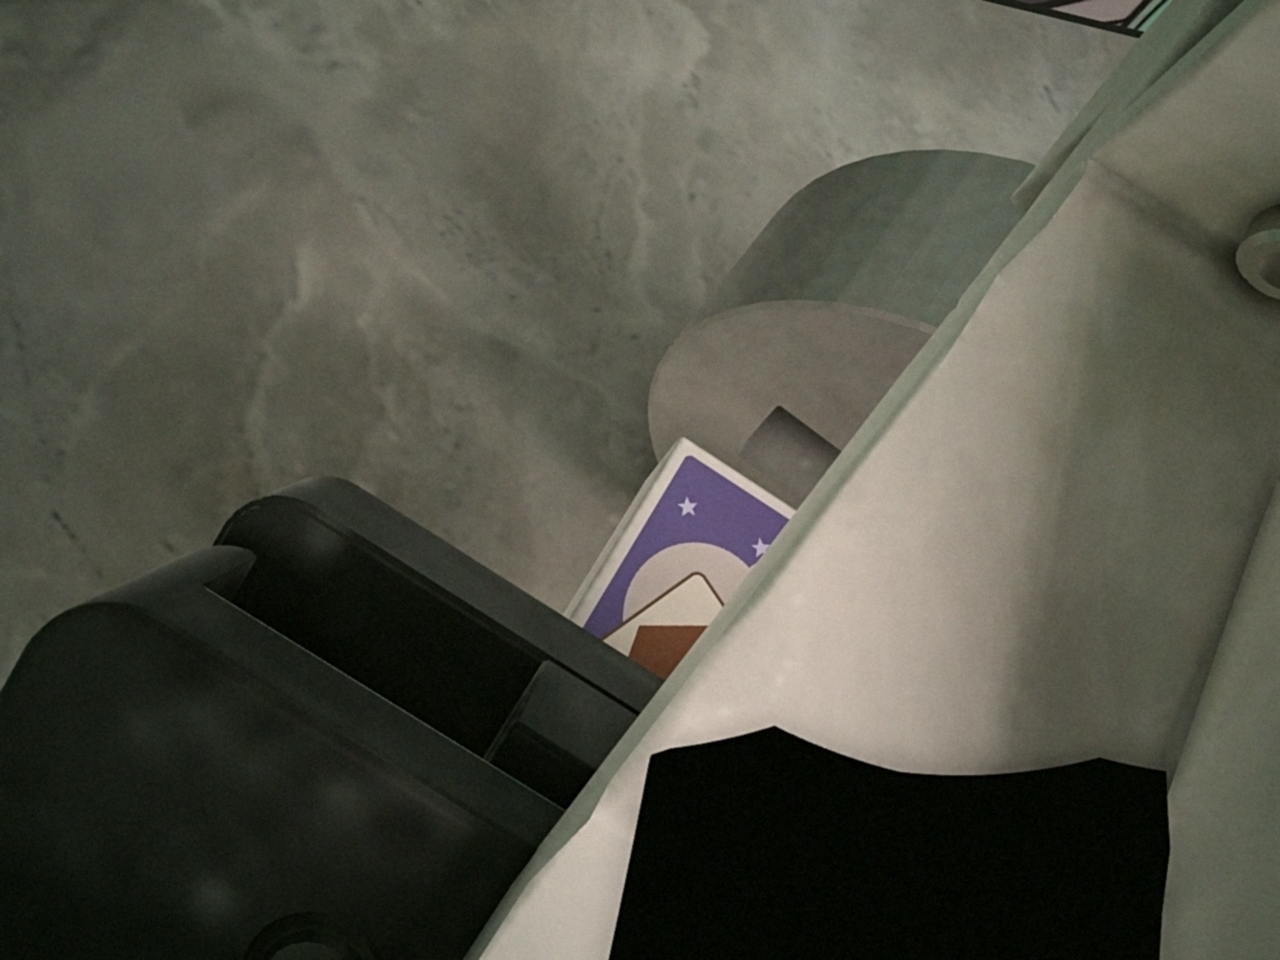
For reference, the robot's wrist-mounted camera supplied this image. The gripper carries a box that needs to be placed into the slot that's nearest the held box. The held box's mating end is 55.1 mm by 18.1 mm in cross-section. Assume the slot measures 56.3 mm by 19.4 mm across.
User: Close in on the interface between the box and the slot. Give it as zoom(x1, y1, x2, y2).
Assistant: zoom(410, 80, 1200, 870)
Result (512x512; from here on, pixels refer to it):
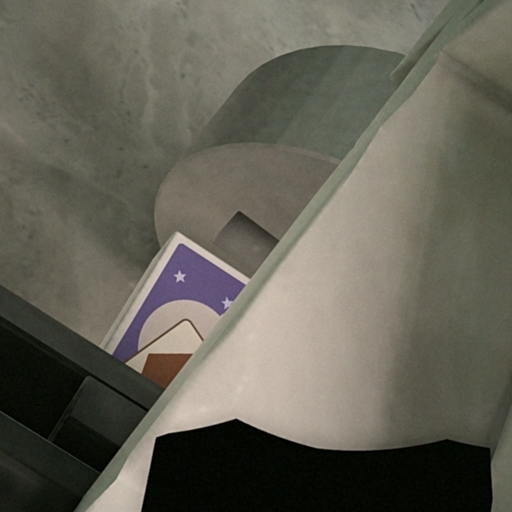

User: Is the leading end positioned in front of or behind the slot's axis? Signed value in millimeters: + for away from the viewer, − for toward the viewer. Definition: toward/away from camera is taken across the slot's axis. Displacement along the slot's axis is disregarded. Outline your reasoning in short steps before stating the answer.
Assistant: Leading end at (261, 306), slot at (310, 291)
Gap along the axis ≈ 17.9 mm
Pushed straight in, it lands at (294, 254)
Its miss has a component of 24.3 px toward the viewer
Scale that way ≈ 2.24 px/mm
Offset = 24.3 / 2.24 = 10.8 mm
=> -10.8

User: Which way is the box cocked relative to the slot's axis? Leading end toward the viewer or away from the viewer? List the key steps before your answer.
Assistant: Leading end at (261, 306)
10 mm back along its center line: (244, 340)
If it were straight, that would be at (242, 338)
The difference has a component of 0.7 px away from the viewer
At about 2.02 px/mm, that's 0.7 / 2.02 = 0.3 mm
Its tail end leans asin(0.3 / 10) = 2° that way, so its leading end points toward the viewer
=> Toward

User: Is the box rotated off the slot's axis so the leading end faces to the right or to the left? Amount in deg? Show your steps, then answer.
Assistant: Leading end at (261, 306)
10 mm back along its center line: (244, 340)
If it were straight, that would be at (242, 338)
The difference has a component of 3.1 px to the right
At about 4.4 px/mm, that's 3.1 / 4.4 = 0.7 mm
Its tail end leans asin(0.7 / 10) = 4° that way, so its leading end points to the left
=> 4° left

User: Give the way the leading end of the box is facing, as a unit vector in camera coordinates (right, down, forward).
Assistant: [0.47, -0.75, 0.46]

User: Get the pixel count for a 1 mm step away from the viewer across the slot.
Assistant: 2.1

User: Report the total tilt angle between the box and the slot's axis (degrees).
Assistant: 4
